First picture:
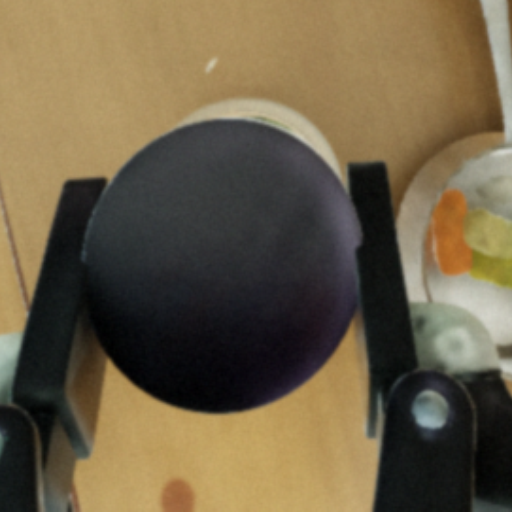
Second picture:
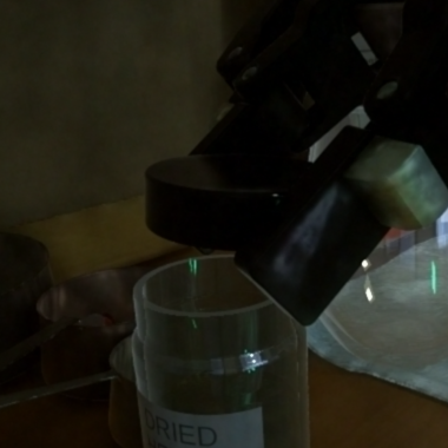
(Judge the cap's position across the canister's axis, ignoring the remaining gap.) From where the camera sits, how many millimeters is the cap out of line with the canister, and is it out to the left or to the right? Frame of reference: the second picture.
6.9 mm, to the right

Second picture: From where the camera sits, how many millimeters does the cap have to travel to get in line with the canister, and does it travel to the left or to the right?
6.9 mm, to the left

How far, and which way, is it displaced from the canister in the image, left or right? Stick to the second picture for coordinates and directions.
6.9 mm right

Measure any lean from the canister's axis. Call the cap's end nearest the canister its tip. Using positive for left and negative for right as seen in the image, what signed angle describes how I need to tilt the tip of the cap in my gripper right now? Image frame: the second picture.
-5°

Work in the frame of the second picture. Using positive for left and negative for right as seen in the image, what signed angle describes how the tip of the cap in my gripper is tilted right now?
5°

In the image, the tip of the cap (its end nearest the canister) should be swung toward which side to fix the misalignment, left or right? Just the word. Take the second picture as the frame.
right

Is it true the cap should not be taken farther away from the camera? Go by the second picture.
Yes

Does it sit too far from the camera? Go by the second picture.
Yes.

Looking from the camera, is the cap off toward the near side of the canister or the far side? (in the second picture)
Far side
